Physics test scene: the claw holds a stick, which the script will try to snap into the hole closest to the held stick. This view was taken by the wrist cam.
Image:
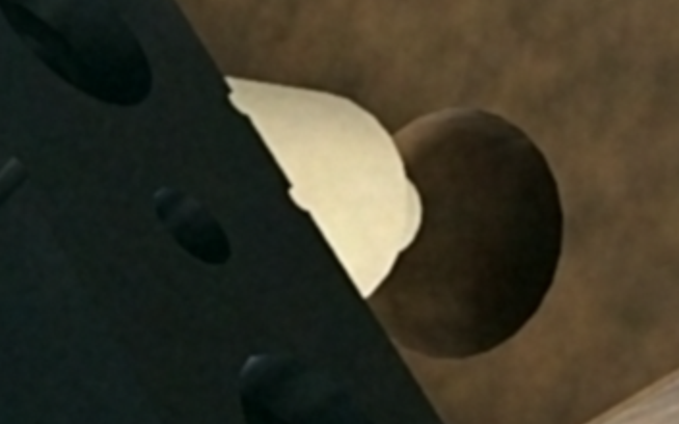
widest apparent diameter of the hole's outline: 253 px
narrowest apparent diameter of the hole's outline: 214 px
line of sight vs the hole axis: 33°
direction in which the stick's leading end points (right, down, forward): [0.62, 0.11, 0.78]
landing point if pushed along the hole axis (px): (405, 216)
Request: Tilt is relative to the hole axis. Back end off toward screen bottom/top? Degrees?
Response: Toward screen bottom, 3°
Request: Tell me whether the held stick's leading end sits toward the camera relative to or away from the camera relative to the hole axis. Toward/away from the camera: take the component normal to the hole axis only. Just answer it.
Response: away
